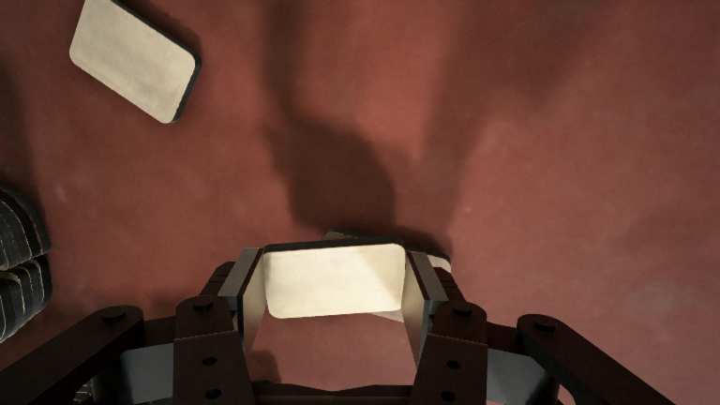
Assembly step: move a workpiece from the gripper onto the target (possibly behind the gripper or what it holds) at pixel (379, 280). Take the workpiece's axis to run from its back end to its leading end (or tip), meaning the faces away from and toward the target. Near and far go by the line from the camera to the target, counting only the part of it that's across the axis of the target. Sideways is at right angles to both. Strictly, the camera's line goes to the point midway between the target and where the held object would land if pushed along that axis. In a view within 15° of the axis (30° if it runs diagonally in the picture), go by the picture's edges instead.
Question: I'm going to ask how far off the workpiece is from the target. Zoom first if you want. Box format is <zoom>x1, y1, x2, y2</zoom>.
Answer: <zoom>170, 5, 570, 405</zoom>
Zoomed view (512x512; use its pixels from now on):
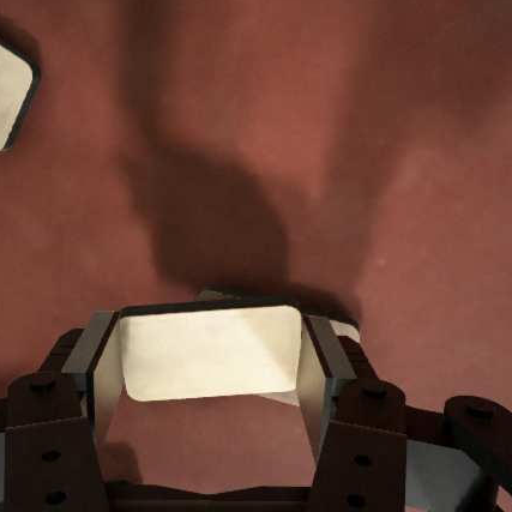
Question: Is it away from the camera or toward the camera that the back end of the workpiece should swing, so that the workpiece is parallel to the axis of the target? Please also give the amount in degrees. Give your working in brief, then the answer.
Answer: Leading end at (211, 344)
10 mm back along its center line: (210, 369)
If it were straight, that would be at (200, 360)
The difference has a component of 3.5 px away from the camera
At about 3.44 px/mm, that's 3.5 / 3.44 = 1.0 mm
Its back end leans asin(1.0 / 10) = 6° that way, so its leading end points toward the camera
=> Toward, 6°
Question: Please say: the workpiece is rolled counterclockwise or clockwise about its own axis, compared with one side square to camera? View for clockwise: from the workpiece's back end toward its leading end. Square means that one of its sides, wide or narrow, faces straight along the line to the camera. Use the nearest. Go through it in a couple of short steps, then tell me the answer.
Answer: Across its leading end, its midline runs from (122, 350) to (299, 337)
Square to the camera, that would run from (121, 342) to (299, 346)
So it's rolled about 7° counterclockwise
=> Counterclockwise
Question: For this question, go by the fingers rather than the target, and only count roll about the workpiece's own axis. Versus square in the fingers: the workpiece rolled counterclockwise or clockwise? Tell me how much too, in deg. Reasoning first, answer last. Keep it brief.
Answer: Across its leading end, its midline runs from (122, 350) to (299, 337)
Square in the fingers, that would run from (121, 341) to (299, 346)
So it's rolled about 7° counterclockwise
=> Counterclockwise, 7°
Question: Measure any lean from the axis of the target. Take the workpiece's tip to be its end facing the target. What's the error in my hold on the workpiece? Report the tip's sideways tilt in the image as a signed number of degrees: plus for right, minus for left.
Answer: -20°
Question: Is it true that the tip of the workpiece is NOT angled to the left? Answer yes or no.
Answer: no
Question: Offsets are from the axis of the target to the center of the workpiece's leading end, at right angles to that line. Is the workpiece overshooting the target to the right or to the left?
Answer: left
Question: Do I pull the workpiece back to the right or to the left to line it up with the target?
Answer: right
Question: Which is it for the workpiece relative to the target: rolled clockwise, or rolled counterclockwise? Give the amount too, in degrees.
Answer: Counterclockwise, 12°
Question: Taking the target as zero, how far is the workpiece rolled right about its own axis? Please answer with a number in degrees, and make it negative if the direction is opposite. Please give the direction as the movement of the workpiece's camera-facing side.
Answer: -12
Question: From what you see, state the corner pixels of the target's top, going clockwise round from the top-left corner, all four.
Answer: (195, 286), (363, 326), (341, 418), (182, 376)
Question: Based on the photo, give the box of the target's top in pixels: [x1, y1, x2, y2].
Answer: [182, 286, 363, 418]
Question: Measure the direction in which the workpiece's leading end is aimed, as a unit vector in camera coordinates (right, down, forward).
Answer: [-0.03, -0.50, 0.87]
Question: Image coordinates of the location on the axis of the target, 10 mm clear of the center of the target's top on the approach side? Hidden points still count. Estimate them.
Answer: (261, 368)
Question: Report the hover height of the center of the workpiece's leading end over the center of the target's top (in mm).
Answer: 11.5 mm
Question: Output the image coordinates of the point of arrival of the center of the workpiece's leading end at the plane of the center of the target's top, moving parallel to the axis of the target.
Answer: (222, 327)
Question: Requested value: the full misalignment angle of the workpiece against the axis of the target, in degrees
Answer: 21°
